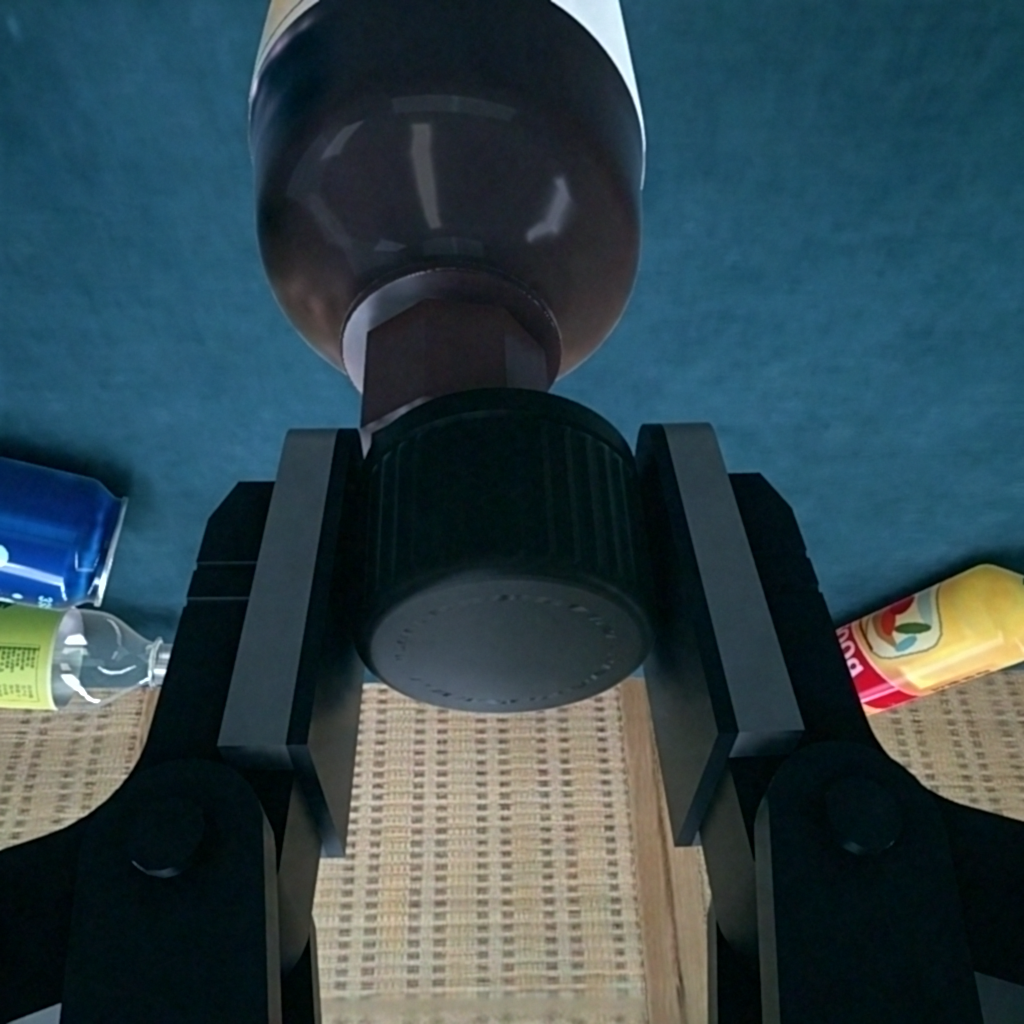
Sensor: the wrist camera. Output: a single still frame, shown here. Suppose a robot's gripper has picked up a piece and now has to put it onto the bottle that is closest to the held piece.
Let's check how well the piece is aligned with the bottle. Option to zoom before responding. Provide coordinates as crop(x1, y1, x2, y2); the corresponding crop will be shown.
crop(190, 130, 820, 760)
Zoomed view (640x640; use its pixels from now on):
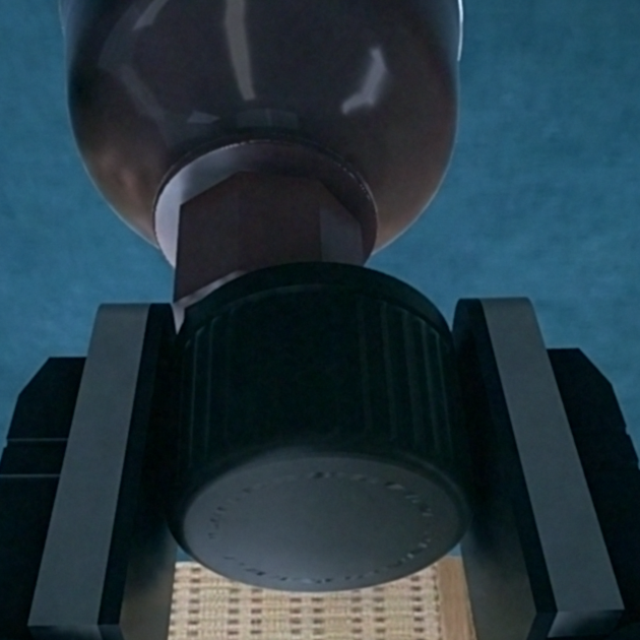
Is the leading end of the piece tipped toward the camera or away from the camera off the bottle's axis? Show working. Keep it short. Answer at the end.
Leading end at (314, 364)
10 mm back along its center line: (318, 443)
If it were straight, that would be at (317, 446)
The difference has a component of 2.3 px toward the camera
At about 5.09 px/mm, that's 2.3 / 5.09 = 0.5 mm
Its tail end leans asin(0.5 / 10) = 3° that way, so its leading end points away from the camera
Answer: Away
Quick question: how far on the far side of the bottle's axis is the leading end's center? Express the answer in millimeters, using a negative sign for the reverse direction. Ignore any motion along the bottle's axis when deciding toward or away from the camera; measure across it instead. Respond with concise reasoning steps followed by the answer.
Leading end at (314, 364), bottle at (267, 337)
Gap along the axis ≈ 12.0 mm
Pushed straight on, it lands at (312, 277)
Its miss has a component of 60.1 px toward the camera
Scale that way ≈ 5.33 px/mm
Offset = 60.1 / 5.33 = 11.3 mm
Answer: -11.3
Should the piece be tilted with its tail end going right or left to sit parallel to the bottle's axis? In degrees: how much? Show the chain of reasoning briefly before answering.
Leading end at (314, 364)
10 mm back along its center line: (318, 443)
If it were straight, that would be at (317, 446)
The difference has a component of 1.2 px right
At about 10.07 px/mm, that's 1.2 / 10.07 = 0.1 mm
Its tail end leans asin(0.1 / 10) = 1° that way, so its leading end points left
Answer: Left, 1 degree
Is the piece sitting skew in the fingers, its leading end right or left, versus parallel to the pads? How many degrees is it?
0 degrees
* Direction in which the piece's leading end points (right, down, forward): [-0.04, -0.80, 0.59]
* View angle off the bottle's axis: 53 degrees
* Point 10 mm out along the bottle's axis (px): (266, 406)
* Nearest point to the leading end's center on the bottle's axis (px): (266, 420)
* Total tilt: 3 degrees
